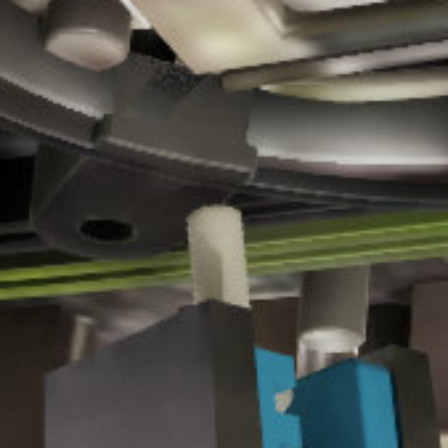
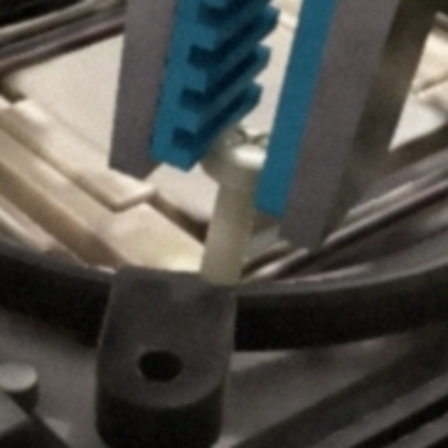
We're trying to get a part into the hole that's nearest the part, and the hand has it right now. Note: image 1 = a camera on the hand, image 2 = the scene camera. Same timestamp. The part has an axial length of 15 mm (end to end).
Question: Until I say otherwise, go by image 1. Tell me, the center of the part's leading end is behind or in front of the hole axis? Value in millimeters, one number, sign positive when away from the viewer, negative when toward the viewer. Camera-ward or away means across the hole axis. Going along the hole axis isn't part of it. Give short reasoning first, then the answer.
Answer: Image 1: leading end at [213, 212], hole at [106, 232]
Image 2: leading end at [218, 277], hole at [160, 364]
Let g be the gap along the axis, d the offset away from image 1's camera, and s the offset to the right in image 1
s ≈ 7.7 mm
In image 1 it looks -2.1 mm out along the axis: 0.92 g + 0.4 d - 0.01 s = -2.1
In image 2 it looks 8.5 mm out along the axis: 0.76 g - 0.63 d + 0.15 s = 8.5
Solving: g = 1.9 mm, d = -9.4 mm
Answer: -9.4
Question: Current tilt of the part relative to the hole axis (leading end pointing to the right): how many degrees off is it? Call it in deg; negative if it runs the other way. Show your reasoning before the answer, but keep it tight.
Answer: Leading end at [213, 212]
10 mm back along its center line: [225, 344]
If it were straight, that would be at [203, 344]
The difference has a component of 22.3 px to the right
At about 14.5 px/mm, that's 22.3 / 14.5 = 1.5 mm
Its back end leans asin(1.5 / 10) = 9° that way, so its leading end points to the left
Answer: -9
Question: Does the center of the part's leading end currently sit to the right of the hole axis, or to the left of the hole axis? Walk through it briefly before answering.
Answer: Leading end at [213, 212], hole at [106, 232]
Gap along the axis ≈ 1.9 mm
Pushed straight in, it lands at [215, 188]
Its miss has a component of 104.2 px to the right
Scale that way ≈ 13.58 px/mm
Offset = 104.2 / 13.58 = 7.7 mm
Answer: Right
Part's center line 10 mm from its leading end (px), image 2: [239, 188]
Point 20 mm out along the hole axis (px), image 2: [166, 180]
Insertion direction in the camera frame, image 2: [0.03, 0.82, 0.58]
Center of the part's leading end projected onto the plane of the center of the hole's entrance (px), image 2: [217, 293]
